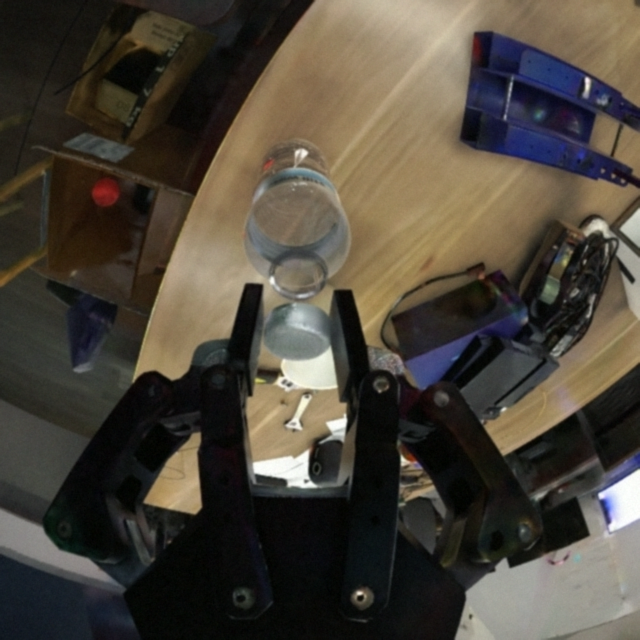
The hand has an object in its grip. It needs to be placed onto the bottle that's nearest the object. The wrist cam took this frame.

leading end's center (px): (297, 322)
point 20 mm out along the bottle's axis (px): (298, 316)
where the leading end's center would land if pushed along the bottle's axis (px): (296, 280)
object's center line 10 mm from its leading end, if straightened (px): (297, 341)

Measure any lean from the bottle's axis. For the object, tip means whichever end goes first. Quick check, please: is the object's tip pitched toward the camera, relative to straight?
Yes

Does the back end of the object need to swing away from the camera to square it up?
No
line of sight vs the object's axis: 56°

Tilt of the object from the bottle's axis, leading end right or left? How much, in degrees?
1° right
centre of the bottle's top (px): (297, 287)
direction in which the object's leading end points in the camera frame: [-0.04, -0.83, 0.56]
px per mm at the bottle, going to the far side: 1.7
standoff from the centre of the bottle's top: 28 mm

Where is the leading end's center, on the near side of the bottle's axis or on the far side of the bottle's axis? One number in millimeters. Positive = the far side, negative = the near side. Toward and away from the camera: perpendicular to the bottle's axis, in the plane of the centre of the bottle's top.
-4
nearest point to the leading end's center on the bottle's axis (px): (298, 329)

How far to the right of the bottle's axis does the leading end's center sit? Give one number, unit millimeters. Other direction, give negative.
0
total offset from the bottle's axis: 4 mm
